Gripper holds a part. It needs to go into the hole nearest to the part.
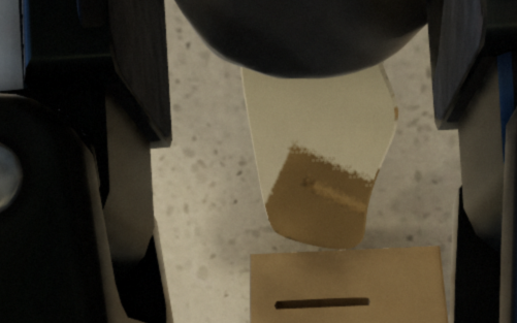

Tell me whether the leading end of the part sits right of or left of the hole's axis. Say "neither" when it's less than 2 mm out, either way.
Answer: neither
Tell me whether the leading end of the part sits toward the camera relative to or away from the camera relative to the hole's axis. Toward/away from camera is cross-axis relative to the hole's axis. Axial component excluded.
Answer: away
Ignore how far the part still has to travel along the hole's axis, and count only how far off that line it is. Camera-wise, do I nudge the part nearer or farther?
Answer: nearer
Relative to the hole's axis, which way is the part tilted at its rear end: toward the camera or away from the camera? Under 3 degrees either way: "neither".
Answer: toward
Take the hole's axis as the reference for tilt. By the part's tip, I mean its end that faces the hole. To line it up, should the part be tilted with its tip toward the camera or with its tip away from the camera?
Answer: Tilt it 15° with its tip toward the camera.
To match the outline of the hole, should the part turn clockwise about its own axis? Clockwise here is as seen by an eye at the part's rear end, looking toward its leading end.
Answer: no
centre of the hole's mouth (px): (322, 303)
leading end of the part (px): (316, 244)
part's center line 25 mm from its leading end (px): (314, 225)
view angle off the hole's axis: 24 degrees
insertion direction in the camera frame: [0.06, 0.45, 0.89]
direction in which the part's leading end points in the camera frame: [0.05, 0.20, 0.98]
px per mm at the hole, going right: 3.2
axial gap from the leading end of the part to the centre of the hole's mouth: 6.1 mm
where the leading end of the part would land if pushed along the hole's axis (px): (317, 253)
